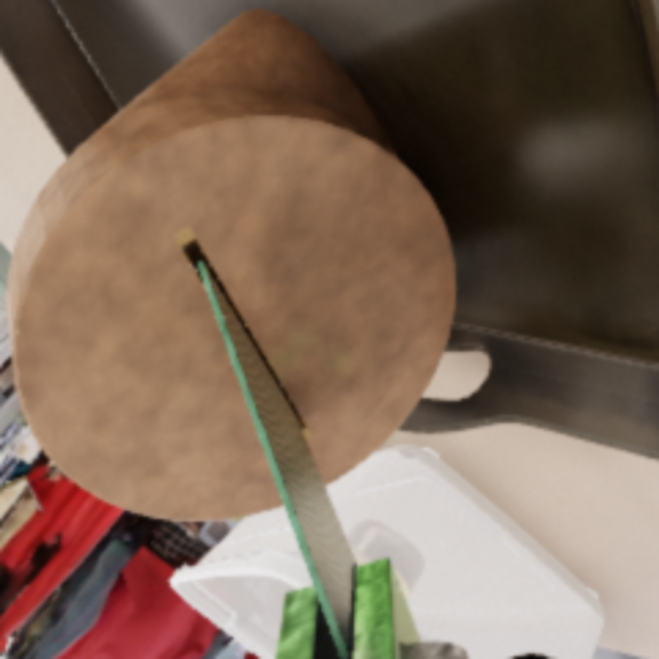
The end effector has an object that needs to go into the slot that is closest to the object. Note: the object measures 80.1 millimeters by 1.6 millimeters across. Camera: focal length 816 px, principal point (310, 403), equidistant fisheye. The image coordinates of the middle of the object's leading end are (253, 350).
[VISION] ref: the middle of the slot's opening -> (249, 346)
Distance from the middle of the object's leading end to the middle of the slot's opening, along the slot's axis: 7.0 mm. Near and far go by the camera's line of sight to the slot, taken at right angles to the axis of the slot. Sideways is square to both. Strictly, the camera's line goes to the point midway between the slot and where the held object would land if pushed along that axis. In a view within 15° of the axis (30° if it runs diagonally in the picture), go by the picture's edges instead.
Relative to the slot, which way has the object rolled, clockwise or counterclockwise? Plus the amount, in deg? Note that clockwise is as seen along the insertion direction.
clockwise, 0.5°

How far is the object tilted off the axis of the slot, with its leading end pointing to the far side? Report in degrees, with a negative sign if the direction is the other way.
-10.0

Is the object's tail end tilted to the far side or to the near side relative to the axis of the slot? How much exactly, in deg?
far side, 10.0°

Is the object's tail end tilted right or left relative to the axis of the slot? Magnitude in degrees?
left, 6.7°

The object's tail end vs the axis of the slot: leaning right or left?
left

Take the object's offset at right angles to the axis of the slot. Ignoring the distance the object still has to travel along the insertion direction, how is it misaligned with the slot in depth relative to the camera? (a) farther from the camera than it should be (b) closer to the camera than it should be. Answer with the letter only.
b

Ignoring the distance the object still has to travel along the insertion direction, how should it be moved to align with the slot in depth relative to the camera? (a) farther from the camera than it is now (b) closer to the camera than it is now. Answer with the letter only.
a
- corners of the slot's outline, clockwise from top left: (180, 247), (195, 238), (307, 427), (294, 434)
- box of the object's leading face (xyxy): [197, 260, 297, 421]
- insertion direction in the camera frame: [-0.35, -0.56, 0.75]
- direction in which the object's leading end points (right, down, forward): [-0.31, -0.72, 0.62]
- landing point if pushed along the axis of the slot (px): (246, 338)
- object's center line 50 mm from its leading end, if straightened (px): (312, 451)
